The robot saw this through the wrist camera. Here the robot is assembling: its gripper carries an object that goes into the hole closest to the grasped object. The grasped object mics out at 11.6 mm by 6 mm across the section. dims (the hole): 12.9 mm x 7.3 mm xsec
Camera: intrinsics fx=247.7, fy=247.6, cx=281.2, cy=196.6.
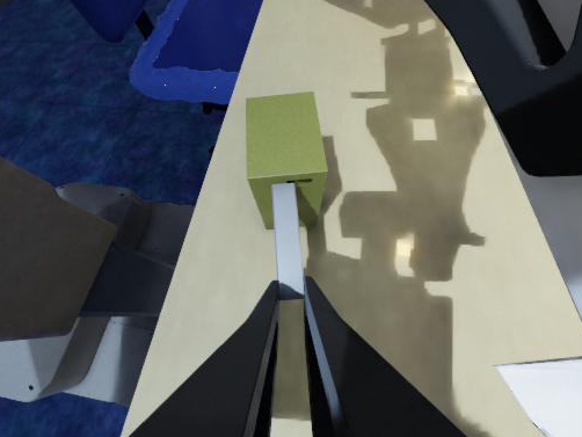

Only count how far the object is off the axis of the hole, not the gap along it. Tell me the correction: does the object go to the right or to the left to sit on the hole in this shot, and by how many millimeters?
To the right, 8 millimeters

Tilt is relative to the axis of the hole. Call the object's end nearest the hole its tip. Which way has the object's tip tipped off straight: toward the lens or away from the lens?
Toward the lens, by 3.5°.

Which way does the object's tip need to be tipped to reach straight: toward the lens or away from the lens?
Away from the lens, by 3.5°.
